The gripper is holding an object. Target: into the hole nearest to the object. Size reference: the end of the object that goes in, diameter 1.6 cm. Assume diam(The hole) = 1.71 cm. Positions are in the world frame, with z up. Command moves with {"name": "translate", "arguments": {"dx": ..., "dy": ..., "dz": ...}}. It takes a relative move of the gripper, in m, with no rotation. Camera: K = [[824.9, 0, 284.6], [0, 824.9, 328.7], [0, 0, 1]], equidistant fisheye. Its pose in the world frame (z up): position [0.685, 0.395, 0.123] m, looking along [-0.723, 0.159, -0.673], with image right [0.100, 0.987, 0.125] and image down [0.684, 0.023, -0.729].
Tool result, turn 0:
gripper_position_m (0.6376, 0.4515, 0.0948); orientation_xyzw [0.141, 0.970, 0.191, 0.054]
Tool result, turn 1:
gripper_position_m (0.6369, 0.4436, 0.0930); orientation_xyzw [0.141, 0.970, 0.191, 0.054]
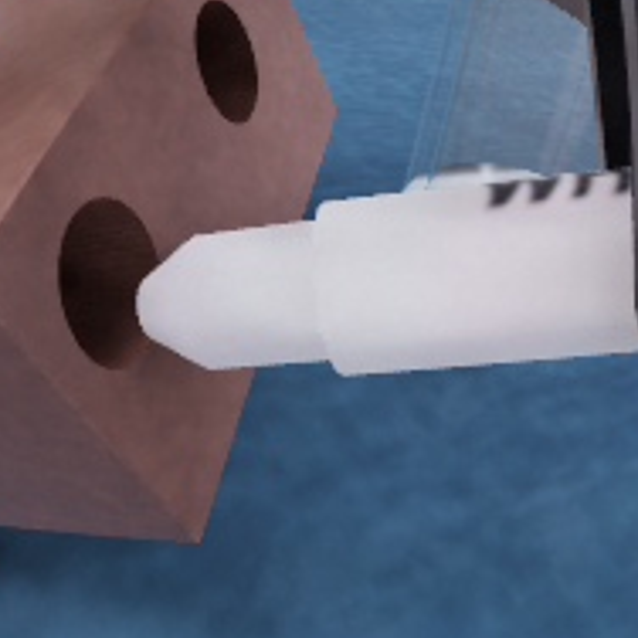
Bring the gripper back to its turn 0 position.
{"name": "translate", "arguments": {"dx": 0.0007, "dy": 0.0079, "dz": 0.0018}}
